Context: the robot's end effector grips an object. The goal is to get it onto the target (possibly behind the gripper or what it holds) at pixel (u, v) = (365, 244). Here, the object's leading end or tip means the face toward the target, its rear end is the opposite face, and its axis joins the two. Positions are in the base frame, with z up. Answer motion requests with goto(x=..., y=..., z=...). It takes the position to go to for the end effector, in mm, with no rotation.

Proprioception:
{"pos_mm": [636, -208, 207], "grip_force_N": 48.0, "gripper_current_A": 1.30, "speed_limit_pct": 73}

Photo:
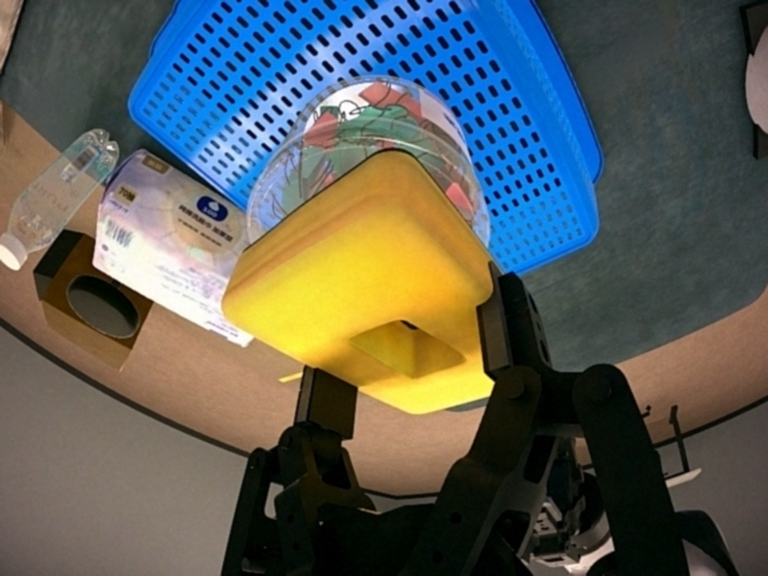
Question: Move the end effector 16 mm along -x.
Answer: goto(x=620, y=-208, z=207)

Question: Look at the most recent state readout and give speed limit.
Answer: 73%

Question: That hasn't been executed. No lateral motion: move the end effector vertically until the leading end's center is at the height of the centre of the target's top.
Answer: goto(x=636, y=-208, z=188)
